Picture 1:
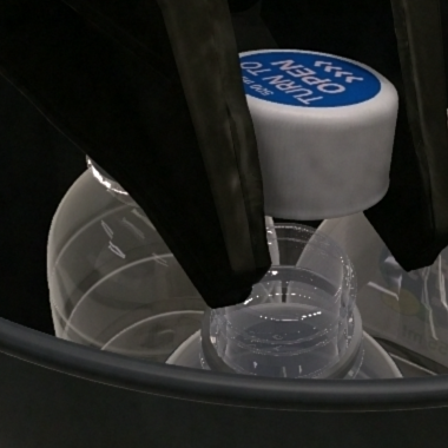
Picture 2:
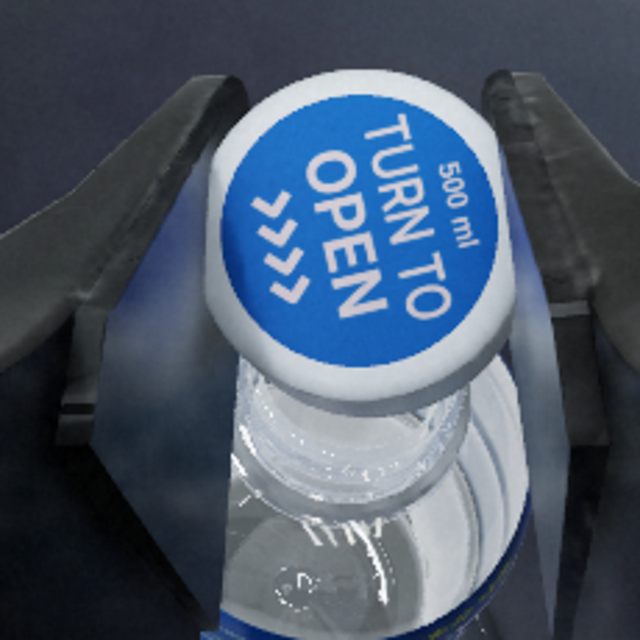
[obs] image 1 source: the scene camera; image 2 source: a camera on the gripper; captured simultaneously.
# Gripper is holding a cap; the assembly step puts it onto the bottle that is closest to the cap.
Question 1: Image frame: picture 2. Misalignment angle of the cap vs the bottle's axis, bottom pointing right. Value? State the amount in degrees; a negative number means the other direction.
6
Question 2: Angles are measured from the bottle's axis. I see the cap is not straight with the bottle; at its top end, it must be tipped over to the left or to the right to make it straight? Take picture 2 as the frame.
It must be tipped to the right.
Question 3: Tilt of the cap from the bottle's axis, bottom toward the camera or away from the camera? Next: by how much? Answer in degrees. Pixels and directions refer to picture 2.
Away, 13°
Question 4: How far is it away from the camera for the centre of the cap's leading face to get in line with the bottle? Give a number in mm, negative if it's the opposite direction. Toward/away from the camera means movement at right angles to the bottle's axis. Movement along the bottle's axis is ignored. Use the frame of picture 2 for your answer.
-2.2
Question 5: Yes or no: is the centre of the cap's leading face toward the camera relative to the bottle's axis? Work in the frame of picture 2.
No
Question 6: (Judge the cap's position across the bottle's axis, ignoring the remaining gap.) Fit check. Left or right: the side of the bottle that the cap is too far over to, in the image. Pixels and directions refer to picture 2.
Left
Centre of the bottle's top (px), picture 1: (283, 267)
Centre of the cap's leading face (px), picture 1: (293, 173)
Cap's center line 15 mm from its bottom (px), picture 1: (301, 86)
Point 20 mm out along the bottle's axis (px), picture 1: (285, 184)
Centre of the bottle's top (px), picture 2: (355, 355)
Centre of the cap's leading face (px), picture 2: (370, 260)
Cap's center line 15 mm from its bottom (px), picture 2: (359, 231)
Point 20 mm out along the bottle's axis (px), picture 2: (370, 297)
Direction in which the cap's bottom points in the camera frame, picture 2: [0.03, 0.29, 0.96]
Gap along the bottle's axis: 24.3 mm
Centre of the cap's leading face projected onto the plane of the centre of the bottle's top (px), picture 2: (353, 336)
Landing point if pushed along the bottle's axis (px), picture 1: (290, 276)
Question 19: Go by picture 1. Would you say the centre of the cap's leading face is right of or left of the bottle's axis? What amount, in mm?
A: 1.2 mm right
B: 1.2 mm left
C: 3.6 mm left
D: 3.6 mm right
A
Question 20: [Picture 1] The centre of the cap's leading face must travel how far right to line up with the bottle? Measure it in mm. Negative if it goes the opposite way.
-1.2
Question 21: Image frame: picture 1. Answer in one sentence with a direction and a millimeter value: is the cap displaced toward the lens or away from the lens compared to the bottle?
It is displaced 2.0 mm toward the lens.
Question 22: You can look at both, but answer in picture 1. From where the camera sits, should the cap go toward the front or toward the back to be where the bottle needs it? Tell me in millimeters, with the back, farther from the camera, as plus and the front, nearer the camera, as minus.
+2.0 mm
